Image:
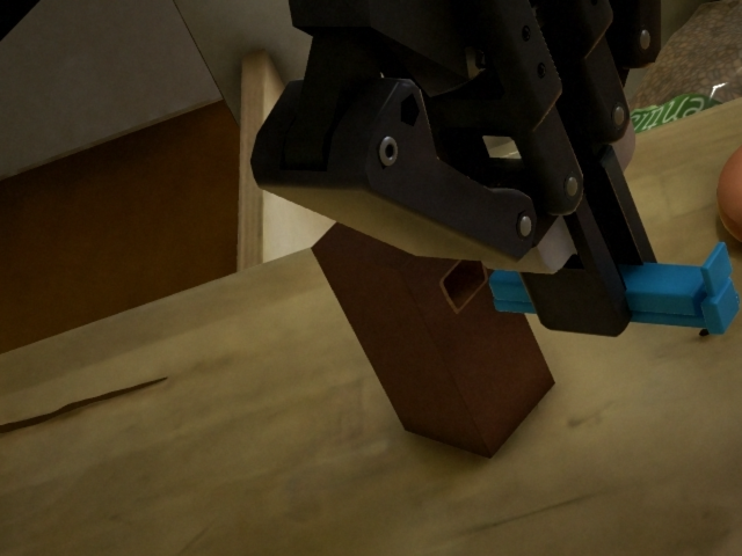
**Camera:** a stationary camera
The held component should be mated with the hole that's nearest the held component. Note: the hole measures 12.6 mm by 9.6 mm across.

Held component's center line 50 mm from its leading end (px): (695,296)

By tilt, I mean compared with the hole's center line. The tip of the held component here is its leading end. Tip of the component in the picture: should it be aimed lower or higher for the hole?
higher

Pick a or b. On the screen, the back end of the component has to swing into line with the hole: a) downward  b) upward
a
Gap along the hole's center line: 8.0 mm

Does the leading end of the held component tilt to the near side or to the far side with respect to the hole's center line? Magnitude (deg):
Near side, 7 degrees

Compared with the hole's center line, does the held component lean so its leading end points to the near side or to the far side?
Near side
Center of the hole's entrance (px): (465,279)
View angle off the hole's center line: 49 degrees
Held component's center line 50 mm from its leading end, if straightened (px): (674,325)
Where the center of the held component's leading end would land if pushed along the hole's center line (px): (475,275)
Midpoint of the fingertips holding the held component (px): (602,302)

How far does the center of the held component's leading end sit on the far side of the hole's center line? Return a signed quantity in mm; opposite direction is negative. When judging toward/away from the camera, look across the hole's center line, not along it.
3.3

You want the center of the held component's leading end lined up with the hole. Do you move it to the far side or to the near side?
Near side

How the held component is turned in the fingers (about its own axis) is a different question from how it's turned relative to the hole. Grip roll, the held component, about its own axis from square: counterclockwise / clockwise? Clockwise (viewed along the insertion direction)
Clockwise
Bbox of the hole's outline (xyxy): [443, 248, 484, 307]
